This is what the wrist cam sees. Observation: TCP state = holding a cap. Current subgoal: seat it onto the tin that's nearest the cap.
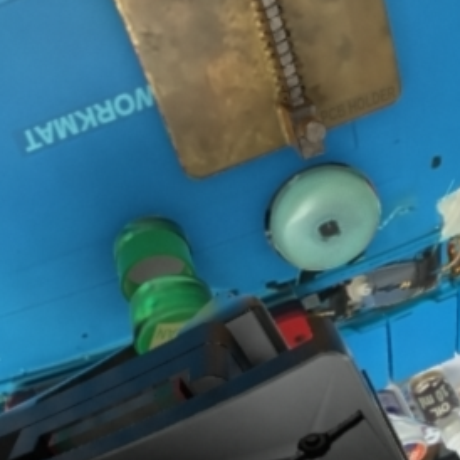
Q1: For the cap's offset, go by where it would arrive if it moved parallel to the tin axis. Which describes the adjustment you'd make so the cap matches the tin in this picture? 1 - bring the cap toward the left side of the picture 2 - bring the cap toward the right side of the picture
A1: 1
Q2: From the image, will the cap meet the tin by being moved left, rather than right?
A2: Yes
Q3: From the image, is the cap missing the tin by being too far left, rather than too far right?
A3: No
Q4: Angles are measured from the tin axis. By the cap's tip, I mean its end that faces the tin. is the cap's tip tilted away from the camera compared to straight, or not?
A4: no
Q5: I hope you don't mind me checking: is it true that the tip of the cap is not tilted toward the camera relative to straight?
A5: No
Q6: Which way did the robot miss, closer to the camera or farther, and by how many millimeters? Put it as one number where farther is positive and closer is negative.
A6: +8 mm
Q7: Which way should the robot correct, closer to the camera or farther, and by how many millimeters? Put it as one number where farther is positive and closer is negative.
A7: -8 mm
